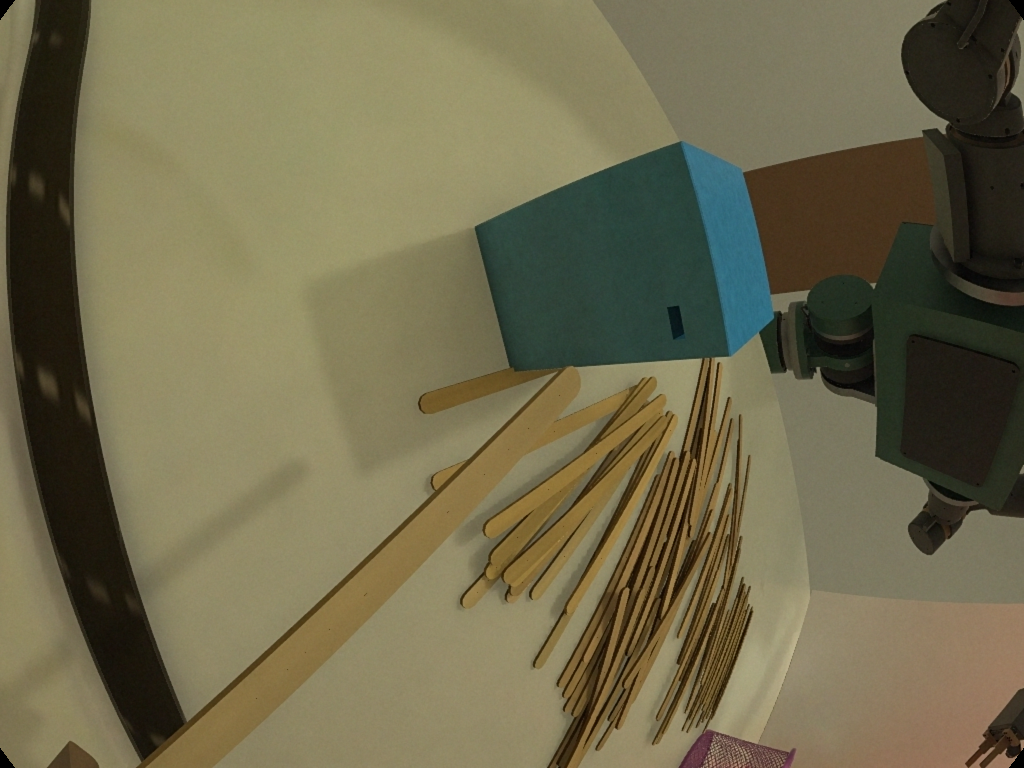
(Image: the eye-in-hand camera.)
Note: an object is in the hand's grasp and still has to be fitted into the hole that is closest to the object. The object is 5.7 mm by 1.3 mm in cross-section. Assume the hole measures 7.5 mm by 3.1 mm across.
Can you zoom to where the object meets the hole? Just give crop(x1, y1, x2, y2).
crop(420, 190, 760, 530)
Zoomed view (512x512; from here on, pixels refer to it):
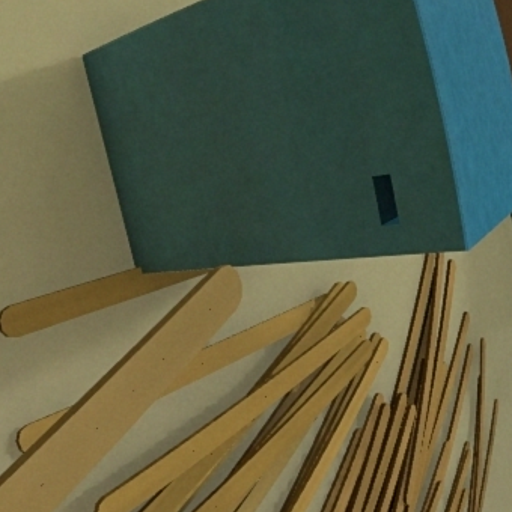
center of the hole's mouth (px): (385, 200)
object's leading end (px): (235, 278)
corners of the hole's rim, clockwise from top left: (371, 176), (390, 173), (399, 223), (381, 225)
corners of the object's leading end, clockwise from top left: (224, 260), (233, 259), (246, 294), (237, 295)
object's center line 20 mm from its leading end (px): (145, 373)
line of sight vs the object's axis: 41.6°
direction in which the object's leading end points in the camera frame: [0.56, -0.50, 0.66]
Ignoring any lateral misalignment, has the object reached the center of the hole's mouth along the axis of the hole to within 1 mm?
no
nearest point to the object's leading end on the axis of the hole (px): (287, 246)
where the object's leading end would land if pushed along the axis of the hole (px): (340, 227)
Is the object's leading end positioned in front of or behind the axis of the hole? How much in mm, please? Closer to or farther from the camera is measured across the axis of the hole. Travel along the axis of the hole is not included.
9.3 mm behind
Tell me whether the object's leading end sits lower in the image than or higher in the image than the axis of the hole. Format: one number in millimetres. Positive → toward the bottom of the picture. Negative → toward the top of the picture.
0.8
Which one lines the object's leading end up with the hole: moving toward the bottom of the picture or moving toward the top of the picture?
up
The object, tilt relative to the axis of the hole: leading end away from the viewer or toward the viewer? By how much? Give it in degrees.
1.8° away
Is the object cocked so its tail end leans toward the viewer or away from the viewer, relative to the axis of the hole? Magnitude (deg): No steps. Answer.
1.8° toward
